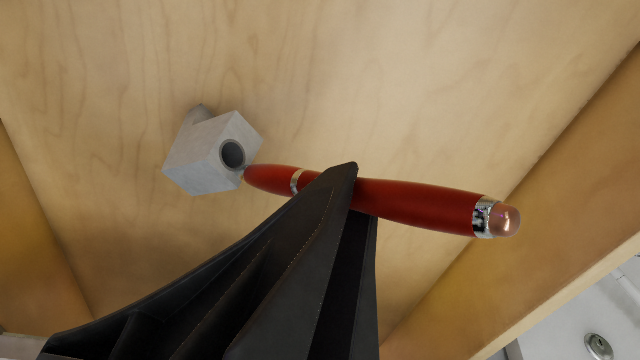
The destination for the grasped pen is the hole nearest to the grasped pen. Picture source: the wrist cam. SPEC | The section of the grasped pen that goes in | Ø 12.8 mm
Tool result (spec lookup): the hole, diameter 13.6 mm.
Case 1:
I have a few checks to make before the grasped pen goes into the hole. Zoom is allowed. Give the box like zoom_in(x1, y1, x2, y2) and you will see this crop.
zoom_in(180, 110, 300, 230)
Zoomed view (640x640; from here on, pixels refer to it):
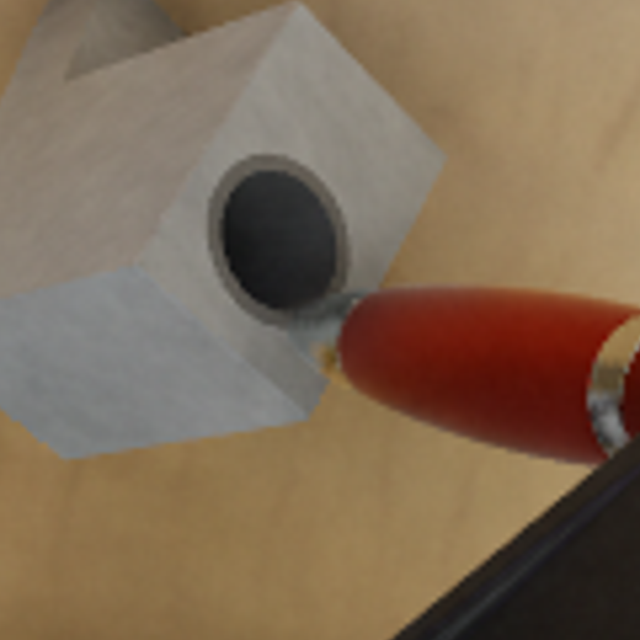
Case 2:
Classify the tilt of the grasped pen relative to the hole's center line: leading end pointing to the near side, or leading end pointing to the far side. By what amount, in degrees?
13° to the far side
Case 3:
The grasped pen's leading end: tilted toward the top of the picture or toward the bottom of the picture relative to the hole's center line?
Up
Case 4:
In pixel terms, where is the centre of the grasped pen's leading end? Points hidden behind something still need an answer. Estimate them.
[304, 329]
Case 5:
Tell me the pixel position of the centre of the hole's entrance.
[280, 241]
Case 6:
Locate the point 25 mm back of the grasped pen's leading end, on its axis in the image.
[449, 356]
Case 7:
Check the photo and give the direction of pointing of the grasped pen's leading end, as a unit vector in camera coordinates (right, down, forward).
[-0.65, -0.11, 0.76]
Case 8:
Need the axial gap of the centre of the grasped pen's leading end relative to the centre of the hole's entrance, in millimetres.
2.4
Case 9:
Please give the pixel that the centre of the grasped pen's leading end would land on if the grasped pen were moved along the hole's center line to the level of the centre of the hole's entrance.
[287, 332]
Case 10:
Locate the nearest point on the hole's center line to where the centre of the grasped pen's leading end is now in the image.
[296, 237]
